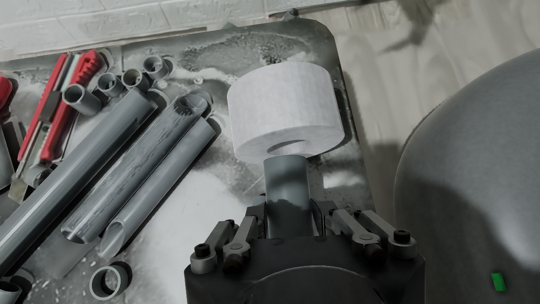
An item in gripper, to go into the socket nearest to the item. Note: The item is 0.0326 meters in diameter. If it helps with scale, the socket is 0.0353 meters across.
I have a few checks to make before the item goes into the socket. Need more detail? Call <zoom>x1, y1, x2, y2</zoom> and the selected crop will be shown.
<zoom>240, 120, 390, 270</zoom>
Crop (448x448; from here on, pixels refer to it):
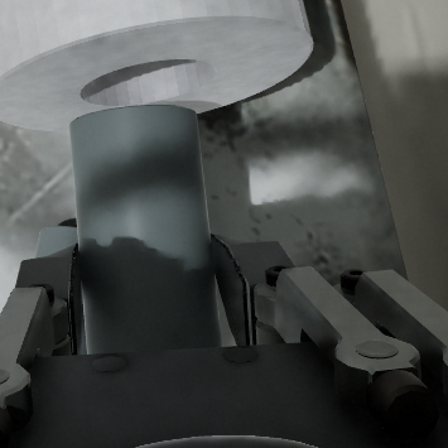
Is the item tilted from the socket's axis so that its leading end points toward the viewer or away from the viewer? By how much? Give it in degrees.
3° toward
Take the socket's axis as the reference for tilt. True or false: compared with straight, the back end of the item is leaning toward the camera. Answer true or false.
false
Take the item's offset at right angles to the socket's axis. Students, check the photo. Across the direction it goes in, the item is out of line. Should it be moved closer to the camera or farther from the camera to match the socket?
Closer
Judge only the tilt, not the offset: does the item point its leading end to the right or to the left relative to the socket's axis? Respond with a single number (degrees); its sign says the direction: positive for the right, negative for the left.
5
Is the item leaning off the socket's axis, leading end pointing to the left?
no
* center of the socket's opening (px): (148, 84)
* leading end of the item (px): (132, 119)
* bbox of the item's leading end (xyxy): [68, 104, 196, 132]
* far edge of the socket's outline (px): (150, 102)
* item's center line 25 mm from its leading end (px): (141, 216)
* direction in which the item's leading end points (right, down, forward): [-0.08, -0.97, 0.23]
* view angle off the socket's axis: 73°
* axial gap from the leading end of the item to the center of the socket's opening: 7.9 mm
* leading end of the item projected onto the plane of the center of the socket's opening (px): (127, 90)
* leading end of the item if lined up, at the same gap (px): (153, 113)
